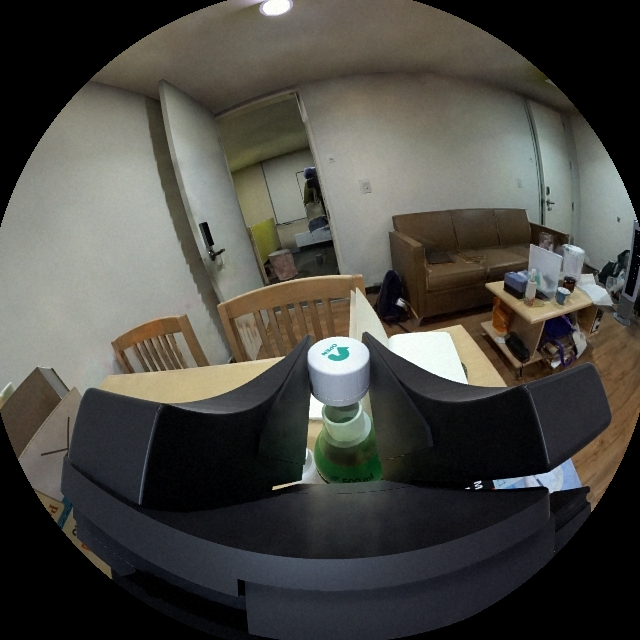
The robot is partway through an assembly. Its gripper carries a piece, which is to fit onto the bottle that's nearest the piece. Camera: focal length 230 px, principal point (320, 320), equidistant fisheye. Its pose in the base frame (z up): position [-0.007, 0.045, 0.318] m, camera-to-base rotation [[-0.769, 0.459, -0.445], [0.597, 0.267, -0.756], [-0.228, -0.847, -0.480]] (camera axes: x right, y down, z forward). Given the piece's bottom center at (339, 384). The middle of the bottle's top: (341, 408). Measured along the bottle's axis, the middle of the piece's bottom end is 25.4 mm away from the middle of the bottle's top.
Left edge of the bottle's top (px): (321, 414)
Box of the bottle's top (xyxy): [321, 393, 362, 425]
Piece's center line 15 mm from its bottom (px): (338, 362)
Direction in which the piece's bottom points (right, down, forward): [0.07, 0.88, 0.48]
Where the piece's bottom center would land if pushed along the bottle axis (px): (346, 412)
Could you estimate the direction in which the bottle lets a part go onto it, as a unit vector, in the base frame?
[0.00, 0.00, -1.00]
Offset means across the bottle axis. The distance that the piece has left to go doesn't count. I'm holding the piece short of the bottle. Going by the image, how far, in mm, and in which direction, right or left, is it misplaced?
2 mm, right
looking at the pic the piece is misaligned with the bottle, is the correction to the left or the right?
to the left
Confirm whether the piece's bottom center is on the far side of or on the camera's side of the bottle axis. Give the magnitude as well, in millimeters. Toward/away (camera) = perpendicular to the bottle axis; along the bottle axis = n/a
4 mm to the camera's side
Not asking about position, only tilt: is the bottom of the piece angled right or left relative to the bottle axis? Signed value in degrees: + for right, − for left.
-9
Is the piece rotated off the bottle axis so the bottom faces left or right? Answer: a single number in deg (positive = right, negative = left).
-9
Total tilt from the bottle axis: 9°
